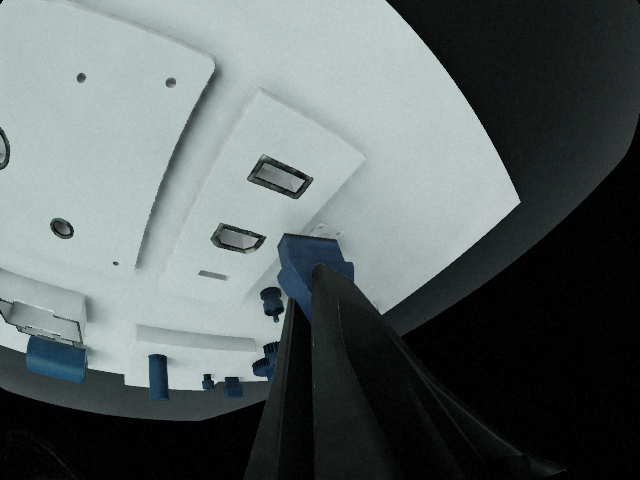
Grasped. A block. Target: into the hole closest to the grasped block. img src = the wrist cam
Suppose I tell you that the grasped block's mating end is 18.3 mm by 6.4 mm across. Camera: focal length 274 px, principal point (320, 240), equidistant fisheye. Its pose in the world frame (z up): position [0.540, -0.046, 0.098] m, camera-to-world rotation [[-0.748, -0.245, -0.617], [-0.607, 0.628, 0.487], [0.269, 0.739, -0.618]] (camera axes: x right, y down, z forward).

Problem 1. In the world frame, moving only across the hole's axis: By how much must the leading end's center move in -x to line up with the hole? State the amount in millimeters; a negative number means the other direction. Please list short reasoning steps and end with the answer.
Move right ≈ -2.2 mm, along [-0.68, -0.74, 0.00]
Move away from the camera ≈ -3.4 mm, along [-0.74, 0.68, 0.00]
x: -2.2 × -0.68 + -3.4 × -0.74 = 4.0 mm
Final answer: -4.0
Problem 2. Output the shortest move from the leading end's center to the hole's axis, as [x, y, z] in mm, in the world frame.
[4.0, -0.7, 0.0]
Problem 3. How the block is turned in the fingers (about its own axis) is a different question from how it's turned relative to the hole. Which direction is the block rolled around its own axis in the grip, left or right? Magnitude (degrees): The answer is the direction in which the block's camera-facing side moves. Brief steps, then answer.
Across its leading end, its midline runs from (280, 239) to (331, 245)
Square in the fingers, that would run from (283, 235) to (328, 249)
So it's rolled about 12° left
Final answer: 12° left
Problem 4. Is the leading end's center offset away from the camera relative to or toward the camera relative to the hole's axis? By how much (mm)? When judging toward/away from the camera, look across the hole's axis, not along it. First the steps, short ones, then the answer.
Leading end at (307, 242), hole at (281, 179)
Gap along the axis ≈ 30.5 mm
Pushed straight in, it lands at (288, 184)
Its miss has a component of 6.9 px away from the camera
Scale that way ≈ 2.04 px/mm
Offset = 6.9 / 2.04 = 3.4 mm
Final answer: 3.4 mm away
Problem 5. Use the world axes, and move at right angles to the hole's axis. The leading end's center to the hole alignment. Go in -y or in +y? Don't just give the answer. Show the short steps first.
Move right ≈ -2.2 mm, along [-0.68, -0.74, 0.00]
Move away from the camera ≈ -3.4 mm, along [-0.74, 0.68, 0.00]
y: -2.2 × -0.74 + -3.4 × 0.68 = -0.7 mm
Final answer: -y
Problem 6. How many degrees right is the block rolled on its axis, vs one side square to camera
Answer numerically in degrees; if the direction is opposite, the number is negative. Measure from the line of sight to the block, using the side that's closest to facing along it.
+36
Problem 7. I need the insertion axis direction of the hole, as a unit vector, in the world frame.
[0.00, 0.00, -1.00]
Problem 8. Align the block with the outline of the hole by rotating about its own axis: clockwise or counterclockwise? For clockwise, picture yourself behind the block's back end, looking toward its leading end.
Clockwise
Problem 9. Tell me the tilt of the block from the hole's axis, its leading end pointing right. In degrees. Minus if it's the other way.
+1
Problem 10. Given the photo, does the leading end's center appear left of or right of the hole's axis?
Right
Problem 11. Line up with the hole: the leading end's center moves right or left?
Left
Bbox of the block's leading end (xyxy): [276, 232, 336, 251]
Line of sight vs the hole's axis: 37°
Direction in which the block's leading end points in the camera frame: [-0.26, -0.76, 0.60]
